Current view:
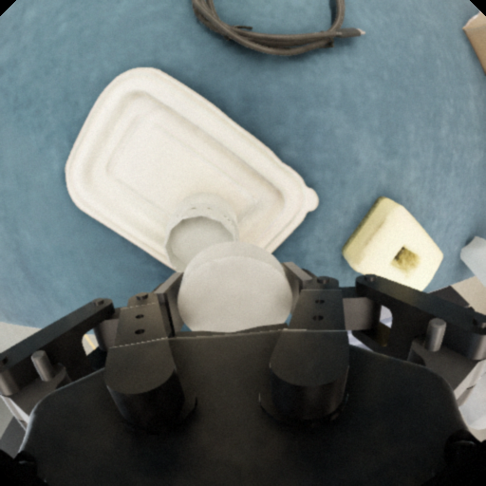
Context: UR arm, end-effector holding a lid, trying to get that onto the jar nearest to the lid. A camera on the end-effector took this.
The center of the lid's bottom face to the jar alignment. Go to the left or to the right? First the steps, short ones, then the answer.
Leading end at x=234, y=288, jar at x=200, y=249
Gap along the axis ≈ 32.9 mm
Pushed straight on, it lands at x=231, y=256
Its miss has a component of 31.7 px to the right
Scale that way ≈ 1.58 px/mm
Offset = 31.7 / 1.58 = 20.1 mm
Answer: Left
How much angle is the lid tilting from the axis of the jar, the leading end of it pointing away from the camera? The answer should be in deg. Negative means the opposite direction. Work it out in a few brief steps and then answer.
If it were straight, the lid would be seen about 39° from end-on
It's seen about 36° from end-on
Its tail end leans 39 - 36 = 3° nearer to the camera, so its leading end points further from the camera
Answer: +3
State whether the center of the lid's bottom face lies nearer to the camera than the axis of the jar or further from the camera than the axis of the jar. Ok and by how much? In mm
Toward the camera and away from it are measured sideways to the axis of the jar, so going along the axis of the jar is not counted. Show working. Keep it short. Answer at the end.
Leading end at x=234, y=288, jar at x=200, y=249
Gap along the axis ≈ 32.9 mm
Pushed straight on, it lands at x=231, y=256
Its miss has a component of 5.3 px further from the camera
Scale that way ≈ 1.38 px/mm
Offset = 5.3 / 1.38 = 3.8 mm
Answer: 3.8 mm further
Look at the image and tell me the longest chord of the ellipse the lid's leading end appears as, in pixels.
103
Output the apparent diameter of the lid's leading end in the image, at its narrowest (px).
83
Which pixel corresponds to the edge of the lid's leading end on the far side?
x=231, y=324
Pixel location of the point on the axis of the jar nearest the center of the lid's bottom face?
x=195, y=281
